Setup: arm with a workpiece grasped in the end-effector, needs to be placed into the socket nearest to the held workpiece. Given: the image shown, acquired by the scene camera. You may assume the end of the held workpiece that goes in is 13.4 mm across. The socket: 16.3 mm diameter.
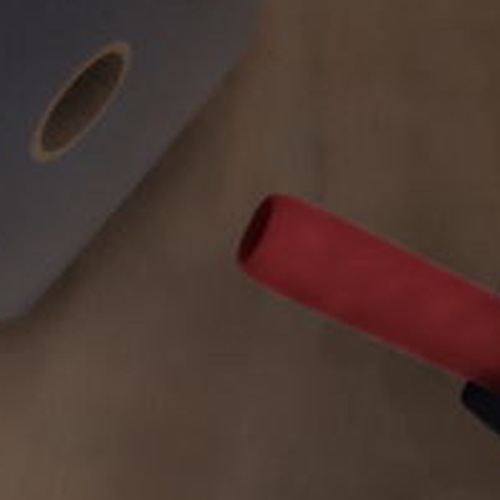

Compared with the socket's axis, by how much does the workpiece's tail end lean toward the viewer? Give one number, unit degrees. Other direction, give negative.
-12
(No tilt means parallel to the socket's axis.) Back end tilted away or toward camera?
away
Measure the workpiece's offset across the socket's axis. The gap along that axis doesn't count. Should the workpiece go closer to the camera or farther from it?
Closer
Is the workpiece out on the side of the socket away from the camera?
Yes
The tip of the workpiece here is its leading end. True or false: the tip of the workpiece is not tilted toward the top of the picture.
True
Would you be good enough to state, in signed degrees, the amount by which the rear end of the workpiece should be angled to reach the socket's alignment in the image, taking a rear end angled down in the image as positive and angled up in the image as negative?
+14°
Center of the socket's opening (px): (83, 103)
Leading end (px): (254, 230)
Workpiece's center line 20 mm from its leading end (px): (375, 287)
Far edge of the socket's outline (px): (97, 114)
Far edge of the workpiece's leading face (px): (246, 226)
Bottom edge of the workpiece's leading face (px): (235, 270)
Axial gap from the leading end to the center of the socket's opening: 0.028 m
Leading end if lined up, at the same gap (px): (249, 238)
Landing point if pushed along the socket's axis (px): (99, 104)
